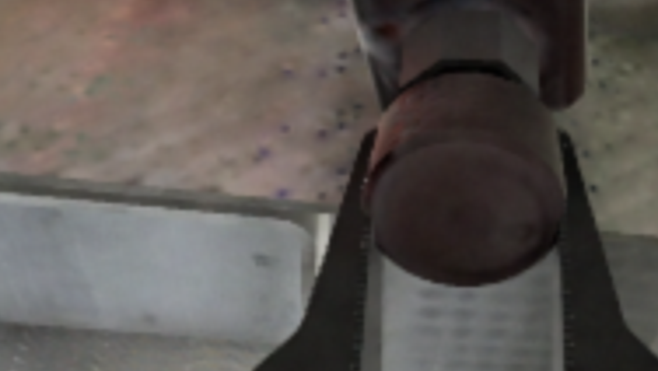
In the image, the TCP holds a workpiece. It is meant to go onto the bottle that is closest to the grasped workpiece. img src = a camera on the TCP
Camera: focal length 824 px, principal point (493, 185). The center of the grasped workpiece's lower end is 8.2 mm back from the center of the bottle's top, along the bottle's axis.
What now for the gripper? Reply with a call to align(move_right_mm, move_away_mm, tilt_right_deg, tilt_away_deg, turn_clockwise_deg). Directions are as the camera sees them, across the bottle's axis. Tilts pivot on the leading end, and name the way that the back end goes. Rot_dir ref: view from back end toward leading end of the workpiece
align(-0.2, -0.1, 1, 10, 0)
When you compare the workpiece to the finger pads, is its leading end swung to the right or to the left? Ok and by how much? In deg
0.4 deg right
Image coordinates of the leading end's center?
(469, 151)
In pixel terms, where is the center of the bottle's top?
(468, 112)
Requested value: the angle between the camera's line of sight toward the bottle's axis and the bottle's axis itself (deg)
43.1
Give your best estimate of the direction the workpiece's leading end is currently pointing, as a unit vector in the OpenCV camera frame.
[0.01, -0.62, 0.78]
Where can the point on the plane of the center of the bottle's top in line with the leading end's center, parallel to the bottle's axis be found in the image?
(469, 113)
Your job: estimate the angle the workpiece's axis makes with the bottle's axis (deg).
9.9
